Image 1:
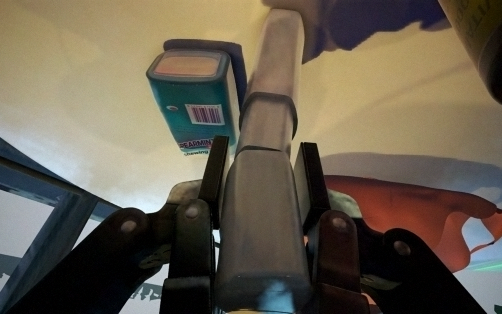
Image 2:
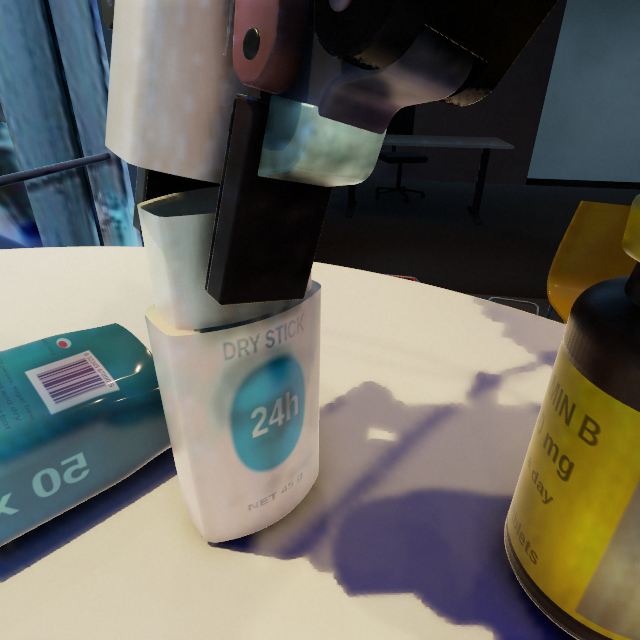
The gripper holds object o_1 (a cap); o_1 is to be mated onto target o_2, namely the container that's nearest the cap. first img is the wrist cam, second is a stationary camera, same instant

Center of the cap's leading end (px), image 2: [221, 169]
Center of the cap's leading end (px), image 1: [259, 188]
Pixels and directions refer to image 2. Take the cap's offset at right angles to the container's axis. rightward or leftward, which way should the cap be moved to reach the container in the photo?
rightward
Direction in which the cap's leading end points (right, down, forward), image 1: [0.01, -0.70, 0.71]
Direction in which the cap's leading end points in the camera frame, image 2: [-0.27, 0.86, 0.42]
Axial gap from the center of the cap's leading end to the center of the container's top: 6 mm
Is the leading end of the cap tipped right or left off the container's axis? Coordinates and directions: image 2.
Left
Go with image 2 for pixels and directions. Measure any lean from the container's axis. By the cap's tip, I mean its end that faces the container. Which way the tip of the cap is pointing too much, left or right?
It points too much to the left.
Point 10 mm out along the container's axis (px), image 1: [256, 194]
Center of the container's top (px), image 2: [230, 196]
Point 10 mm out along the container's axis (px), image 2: [226, 151]
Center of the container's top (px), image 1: [260, 173]
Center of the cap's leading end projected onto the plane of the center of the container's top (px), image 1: [261, 175]
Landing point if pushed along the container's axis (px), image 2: [223, 198]
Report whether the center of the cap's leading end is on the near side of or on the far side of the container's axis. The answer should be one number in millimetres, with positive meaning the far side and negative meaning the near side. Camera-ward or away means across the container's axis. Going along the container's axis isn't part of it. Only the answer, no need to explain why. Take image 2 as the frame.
-1
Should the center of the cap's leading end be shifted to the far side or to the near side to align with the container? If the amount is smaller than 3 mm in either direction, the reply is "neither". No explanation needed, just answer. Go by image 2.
neither
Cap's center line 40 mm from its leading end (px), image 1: [261, 291]
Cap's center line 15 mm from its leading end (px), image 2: [233, 97]
